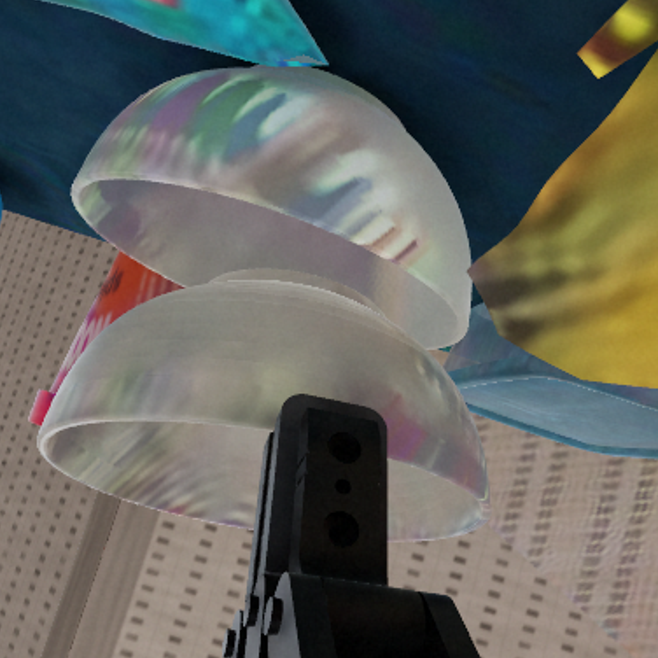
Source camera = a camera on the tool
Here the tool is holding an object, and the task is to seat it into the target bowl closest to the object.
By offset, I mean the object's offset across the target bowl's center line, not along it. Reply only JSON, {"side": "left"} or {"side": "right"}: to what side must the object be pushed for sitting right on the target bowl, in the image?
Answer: {"side": "left"}

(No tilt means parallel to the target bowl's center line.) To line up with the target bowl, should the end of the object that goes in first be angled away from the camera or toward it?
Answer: toward

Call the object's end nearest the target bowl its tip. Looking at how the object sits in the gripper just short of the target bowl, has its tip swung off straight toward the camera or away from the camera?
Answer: Its tip has swung 15° away from the camera.

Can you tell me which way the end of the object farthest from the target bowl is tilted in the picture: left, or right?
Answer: Right

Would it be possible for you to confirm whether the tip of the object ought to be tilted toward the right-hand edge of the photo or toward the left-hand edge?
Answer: It ought to be tilted toward the right-hand edge.

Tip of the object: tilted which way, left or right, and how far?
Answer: 5° to the left
